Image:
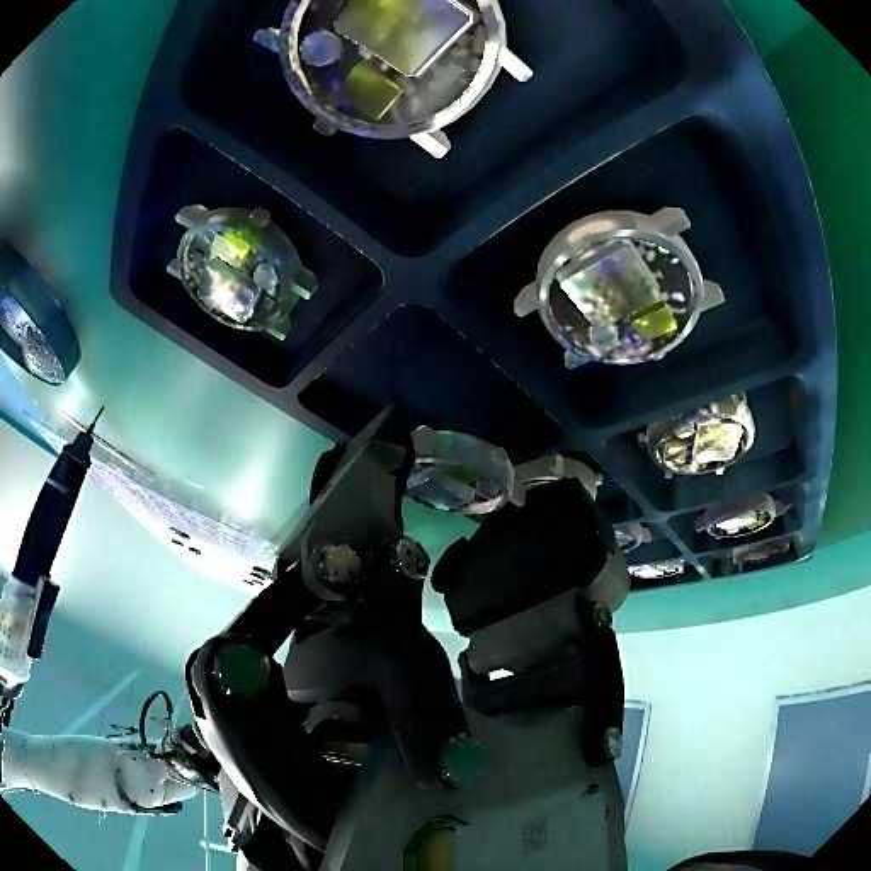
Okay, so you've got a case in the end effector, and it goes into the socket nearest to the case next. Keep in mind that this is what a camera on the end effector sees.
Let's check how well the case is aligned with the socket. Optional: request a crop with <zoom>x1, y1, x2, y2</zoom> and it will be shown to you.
<zoom>250, 90, 760, 600</zoom>
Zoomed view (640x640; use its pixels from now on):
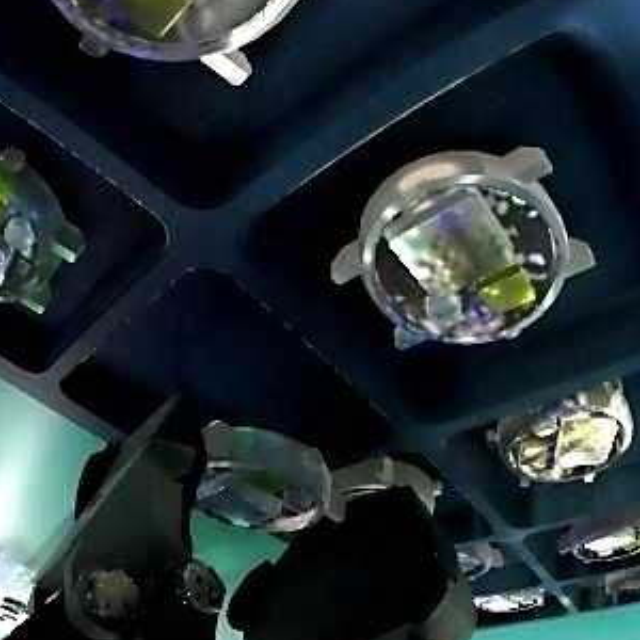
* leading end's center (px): (256, 466)
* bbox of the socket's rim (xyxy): [53, 257, 404, 492]
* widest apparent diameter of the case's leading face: 148 px
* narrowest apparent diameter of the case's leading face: 72 px
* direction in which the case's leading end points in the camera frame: [0.20, -0.82, 0.53]
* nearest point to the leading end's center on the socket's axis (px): (211, 435)
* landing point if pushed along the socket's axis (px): (261, 441)

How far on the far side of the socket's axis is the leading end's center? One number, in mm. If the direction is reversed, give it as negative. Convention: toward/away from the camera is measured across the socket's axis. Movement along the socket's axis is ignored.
9.3

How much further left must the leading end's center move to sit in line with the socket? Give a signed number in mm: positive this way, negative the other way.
11.9
